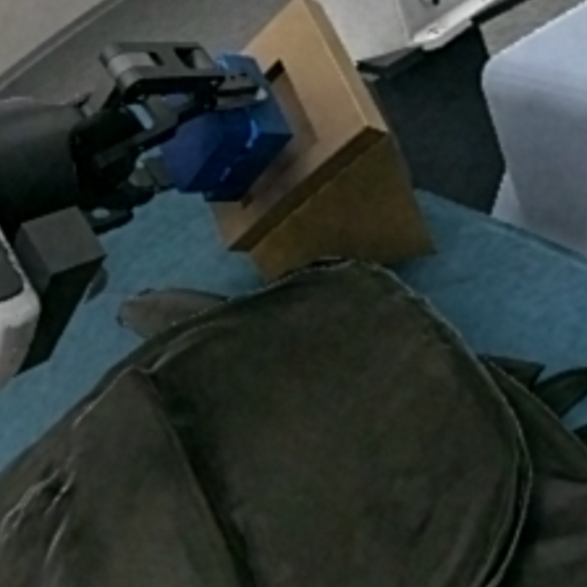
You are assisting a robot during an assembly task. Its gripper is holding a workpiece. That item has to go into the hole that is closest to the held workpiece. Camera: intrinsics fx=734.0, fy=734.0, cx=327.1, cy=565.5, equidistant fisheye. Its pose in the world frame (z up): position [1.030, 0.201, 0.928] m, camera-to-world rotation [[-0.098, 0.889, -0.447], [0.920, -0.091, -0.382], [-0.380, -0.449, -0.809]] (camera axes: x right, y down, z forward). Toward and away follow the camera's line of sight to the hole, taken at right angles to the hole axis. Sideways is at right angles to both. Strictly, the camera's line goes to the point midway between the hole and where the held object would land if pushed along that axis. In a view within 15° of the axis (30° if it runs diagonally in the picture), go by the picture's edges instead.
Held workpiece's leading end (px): [246, 129]
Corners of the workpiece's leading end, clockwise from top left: [254, 56], [295, 135], [239, 202], [204, 125]
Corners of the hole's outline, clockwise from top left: [279, 57], [319, 141], [243, 210], [211, 127]
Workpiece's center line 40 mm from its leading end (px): [186, 126]
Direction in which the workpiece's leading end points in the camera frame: [0.74, -0.30, 0.60]
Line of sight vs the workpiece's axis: 54°
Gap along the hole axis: 11.4 mm
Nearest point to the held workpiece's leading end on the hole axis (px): [246, 129]
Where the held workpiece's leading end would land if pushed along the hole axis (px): [261, 133]
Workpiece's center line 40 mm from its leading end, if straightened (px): [191, 117]

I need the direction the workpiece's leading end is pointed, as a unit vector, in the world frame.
[-0.61, 0.48, -0.63]

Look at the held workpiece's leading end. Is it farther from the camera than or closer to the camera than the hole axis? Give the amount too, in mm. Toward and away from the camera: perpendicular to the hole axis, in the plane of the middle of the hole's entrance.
Hard to tell from this view: somewhere between 9.0 mm closer and 2.0 mm farther. A closer look or another angle would help.

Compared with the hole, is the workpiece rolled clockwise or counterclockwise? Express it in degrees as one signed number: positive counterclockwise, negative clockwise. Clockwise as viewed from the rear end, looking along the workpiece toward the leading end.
0

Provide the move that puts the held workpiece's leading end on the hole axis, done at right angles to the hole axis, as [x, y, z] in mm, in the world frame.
[0.1, 0.0, -0.1]

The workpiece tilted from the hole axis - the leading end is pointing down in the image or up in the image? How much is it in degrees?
Up, 8°

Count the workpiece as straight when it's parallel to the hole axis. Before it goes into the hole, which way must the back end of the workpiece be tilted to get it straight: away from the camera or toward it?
The back end must be tilted 3° toward the camera.

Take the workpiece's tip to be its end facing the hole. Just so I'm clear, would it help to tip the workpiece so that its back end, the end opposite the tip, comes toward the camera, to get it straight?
Yes

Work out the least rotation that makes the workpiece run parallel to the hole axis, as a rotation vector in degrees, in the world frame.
[-7, -5, 3]
